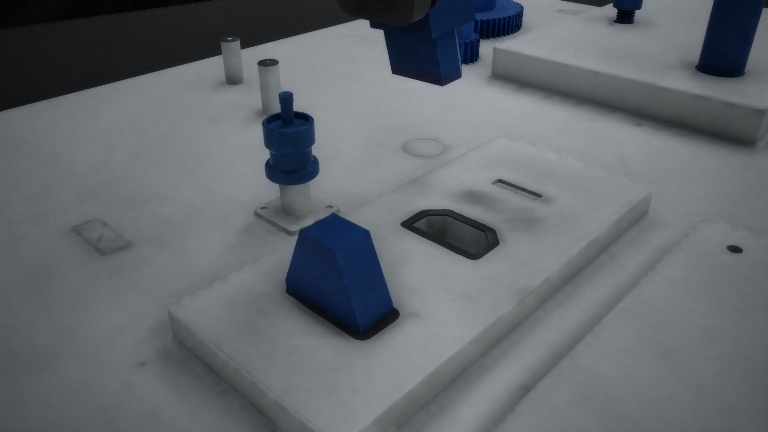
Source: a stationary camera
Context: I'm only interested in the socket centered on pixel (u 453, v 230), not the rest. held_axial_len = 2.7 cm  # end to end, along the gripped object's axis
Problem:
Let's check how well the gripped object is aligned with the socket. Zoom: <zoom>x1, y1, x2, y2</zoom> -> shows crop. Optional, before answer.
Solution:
<zoom>280, 0, 610, 330</zoom>
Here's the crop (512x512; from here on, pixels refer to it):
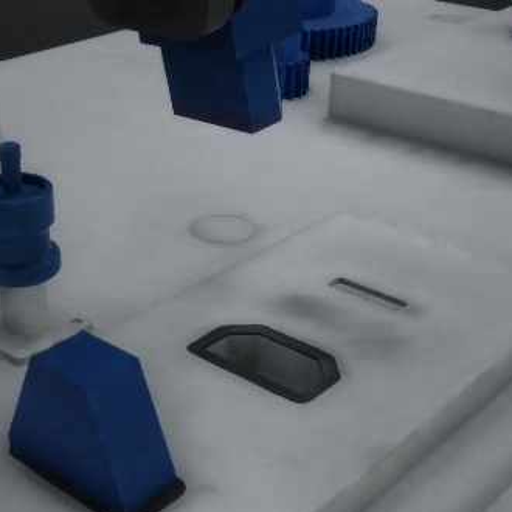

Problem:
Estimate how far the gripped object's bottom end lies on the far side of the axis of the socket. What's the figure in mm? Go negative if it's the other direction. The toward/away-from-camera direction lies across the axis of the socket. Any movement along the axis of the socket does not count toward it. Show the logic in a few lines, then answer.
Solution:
Leading end at (232, 115), socket at (269, 357)
Gap along the axis ≈ 35.2 mm
Pushed straight in, it lands at (224, 328)
Its miss has a component of 26.3 px away from the camera
Scale that way ≈ 3.31 px/mm
Offset = 26.3 / 3.31 = 7.9 mm
So: 7.9

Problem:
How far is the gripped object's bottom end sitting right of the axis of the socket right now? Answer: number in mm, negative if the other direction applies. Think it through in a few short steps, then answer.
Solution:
Leading end at (232, 115), socket at (269, 357)
Gap along the axis ≈ 35.2 mm
Pushed straight in, it lands at (224, 328)
Its miss has a component of 45.7 px left
Scale that way ≈ 6.41 px/mm
Offset = 45.7 / 6.41 = 7.1 mm
So: -7.1

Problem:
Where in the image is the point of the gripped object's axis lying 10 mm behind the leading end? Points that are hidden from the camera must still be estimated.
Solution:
(220, 45)

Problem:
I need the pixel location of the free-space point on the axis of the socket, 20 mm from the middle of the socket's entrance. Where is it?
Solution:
(276, 238)

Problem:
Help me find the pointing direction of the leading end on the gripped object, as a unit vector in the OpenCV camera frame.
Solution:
[0.20, 0.85, 0.49]

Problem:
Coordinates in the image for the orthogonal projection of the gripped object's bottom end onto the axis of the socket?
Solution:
(283, 135)
